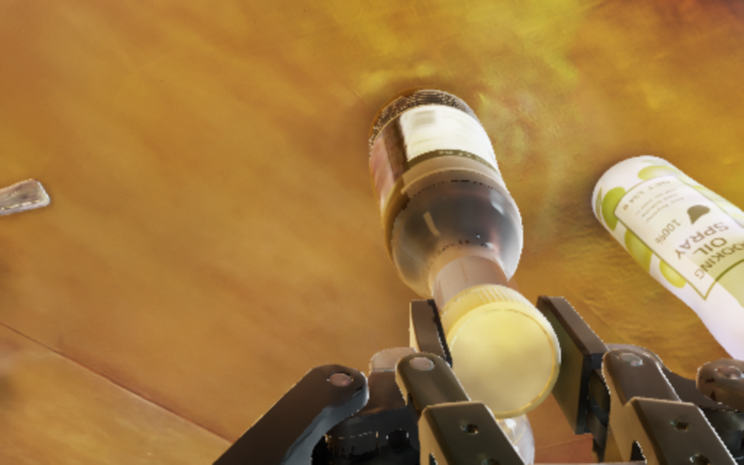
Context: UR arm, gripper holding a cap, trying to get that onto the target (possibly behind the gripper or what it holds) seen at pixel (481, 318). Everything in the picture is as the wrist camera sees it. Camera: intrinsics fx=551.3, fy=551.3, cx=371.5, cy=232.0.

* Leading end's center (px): (486, 339)
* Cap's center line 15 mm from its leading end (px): (497, 356)
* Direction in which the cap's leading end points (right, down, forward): [0.02, -0.11, 0.99]
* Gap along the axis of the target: 7.0 mm
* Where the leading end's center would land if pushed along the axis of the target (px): (482, 326)
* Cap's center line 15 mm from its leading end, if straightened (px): (497, 372)
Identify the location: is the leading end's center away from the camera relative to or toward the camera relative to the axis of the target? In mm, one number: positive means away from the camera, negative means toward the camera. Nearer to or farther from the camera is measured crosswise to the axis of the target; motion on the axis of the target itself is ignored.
2.9
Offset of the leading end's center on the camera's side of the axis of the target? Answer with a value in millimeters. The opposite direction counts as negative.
-2.9
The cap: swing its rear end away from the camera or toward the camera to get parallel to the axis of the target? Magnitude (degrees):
Away, 18°
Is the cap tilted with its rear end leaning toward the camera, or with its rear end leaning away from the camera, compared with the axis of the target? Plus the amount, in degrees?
Toward, 18°
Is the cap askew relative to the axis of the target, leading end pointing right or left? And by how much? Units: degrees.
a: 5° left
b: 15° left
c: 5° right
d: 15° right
a
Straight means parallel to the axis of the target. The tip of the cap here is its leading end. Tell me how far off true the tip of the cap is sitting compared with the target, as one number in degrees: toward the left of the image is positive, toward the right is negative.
5°
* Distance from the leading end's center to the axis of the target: 3.0 mm
